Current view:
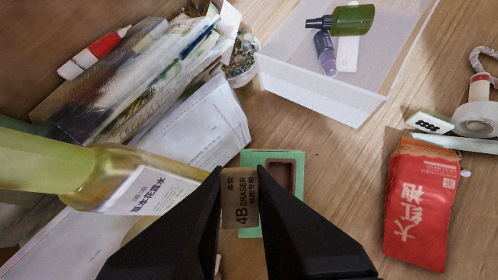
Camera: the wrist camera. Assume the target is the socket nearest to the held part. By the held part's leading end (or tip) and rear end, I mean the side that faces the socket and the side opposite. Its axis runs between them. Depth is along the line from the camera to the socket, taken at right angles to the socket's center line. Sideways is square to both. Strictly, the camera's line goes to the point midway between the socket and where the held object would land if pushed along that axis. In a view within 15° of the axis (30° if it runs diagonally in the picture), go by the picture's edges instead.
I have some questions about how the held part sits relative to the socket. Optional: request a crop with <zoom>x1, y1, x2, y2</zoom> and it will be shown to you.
<zoom>160, 90, 330, 260</zoom>
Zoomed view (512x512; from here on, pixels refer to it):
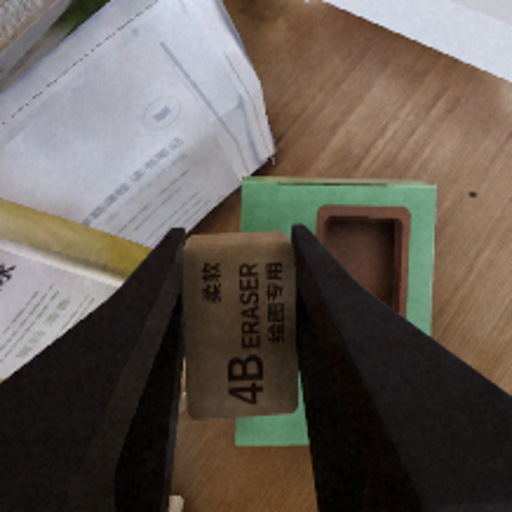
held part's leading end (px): (240, 310)
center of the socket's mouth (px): (361, 278)
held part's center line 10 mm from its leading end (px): (240, 326)
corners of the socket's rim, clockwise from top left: (323, 216), (403, 217), (398, 338), (319, 338)
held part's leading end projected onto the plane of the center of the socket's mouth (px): (241, 266)
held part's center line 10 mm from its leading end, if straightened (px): (240, 326)
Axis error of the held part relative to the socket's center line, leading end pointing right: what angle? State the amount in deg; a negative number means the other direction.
-1
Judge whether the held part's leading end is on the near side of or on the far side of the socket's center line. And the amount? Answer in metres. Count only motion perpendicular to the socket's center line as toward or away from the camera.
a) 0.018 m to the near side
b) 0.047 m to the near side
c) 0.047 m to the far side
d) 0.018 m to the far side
a
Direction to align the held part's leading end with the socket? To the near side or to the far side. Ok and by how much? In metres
far side, 0.018 m
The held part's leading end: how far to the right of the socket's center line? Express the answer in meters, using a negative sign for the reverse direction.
-0.035
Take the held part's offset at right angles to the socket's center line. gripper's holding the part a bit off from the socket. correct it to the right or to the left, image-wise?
to the right
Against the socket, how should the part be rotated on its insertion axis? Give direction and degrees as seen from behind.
Clockwise 3°
